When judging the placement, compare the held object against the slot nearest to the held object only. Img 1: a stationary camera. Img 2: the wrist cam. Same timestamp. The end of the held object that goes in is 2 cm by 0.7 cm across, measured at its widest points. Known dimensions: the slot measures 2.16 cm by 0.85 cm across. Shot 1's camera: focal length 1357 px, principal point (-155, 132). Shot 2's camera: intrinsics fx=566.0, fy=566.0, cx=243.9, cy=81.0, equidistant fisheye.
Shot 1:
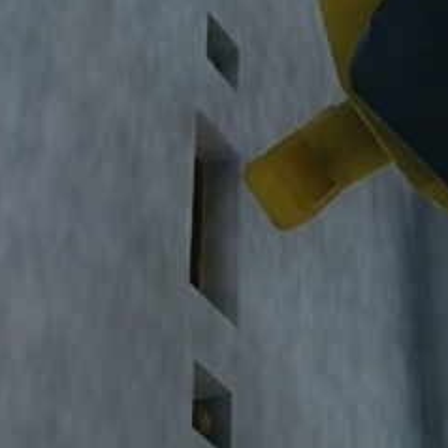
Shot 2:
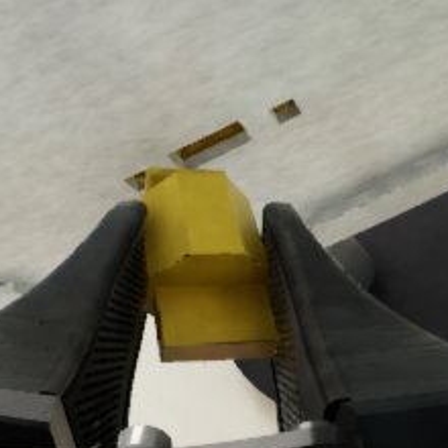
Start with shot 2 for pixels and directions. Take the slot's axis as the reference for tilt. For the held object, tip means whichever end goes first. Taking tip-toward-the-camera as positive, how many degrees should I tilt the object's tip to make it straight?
14 degrees
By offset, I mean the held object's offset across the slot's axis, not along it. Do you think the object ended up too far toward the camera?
Yes
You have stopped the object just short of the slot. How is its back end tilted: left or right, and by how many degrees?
Right, 2°
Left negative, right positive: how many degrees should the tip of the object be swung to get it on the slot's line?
2°
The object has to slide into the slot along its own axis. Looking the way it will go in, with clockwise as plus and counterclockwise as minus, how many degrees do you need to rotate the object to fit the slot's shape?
-41°
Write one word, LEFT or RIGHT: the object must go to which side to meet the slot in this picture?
RIGHT
